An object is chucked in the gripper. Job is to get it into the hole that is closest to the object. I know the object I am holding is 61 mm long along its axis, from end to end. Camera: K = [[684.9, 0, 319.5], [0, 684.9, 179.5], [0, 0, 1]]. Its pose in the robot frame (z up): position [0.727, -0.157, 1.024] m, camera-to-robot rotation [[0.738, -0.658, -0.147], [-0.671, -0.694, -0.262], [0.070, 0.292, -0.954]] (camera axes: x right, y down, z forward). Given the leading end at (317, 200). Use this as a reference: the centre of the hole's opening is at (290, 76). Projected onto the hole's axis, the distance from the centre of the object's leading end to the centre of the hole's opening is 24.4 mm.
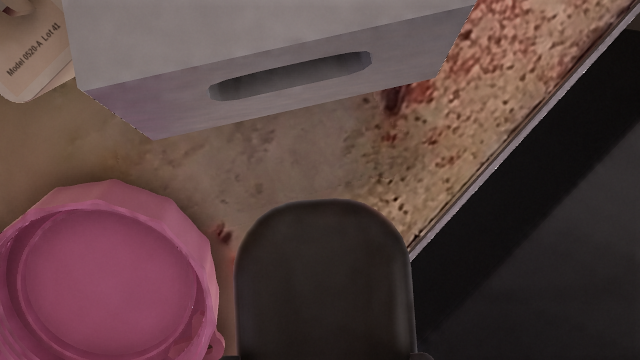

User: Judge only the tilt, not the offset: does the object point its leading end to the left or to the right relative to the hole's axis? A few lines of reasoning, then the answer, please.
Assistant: Leading end at (317, 200)
20 mm back along its center line: (325, 323)
If it were straight, that would be at (344, 320)
The difference has a component of 19.6 px to the left
At about 6.18 px/mm, that's 19.6 / 6.18 = 3.2 mm
Its back end leans asin(3.2 / 20) = 9° that way, so its leading end points to the right
=> Right

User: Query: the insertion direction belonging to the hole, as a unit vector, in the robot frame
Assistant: [0.46, 0.78, -0.42]

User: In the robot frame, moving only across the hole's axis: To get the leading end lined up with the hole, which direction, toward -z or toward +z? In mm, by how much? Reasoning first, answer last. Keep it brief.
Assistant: Move to the right ≈ 0.0 mm, along [0.86, -0.51, 0.00]
Move further from the camera ≈ 9.6 mm, along [-0.22, -0.36, -0.91]
z: 0.0 × 0.0 + 9.6 × -0.91 = -8.7 mm
=> -z, 8.7 mm

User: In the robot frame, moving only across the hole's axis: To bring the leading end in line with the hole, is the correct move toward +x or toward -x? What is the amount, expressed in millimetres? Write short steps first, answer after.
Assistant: Move to the right ≈ 0.0 mm, along [0.86, -0.51, 0.00]
Move further from the camera ≈ 9.6 mm, along [-0.22, -0.36, -0.91]
x: 0.0 × 0.86 + 9.6 × -0.22 = -2.1 mm
=> -x, 2.1 mm

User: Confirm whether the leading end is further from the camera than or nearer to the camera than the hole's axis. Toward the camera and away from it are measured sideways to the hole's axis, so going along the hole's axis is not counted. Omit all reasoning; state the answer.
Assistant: Nearer

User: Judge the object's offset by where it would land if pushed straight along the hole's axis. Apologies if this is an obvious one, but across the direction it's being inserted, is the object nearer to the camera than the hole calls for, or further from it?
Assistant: nearer

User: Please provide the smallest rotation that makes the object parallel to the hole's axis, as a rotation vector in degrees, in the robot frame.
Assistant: [1, 4, 8]

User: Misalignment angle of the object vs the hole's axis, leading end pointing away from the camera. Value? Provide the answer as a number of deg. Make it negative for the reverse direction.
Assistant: -1

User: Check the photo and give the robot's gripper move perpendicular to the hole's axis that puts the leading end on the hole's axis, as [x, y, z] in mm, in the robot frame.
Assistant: [-2.1, -3.5, -8.7]
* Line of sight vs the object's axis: 85°
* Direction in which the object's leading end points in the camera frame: [-0.06, -0.99, 0.12]
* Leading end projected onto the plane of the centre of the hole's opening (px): (286, 61)
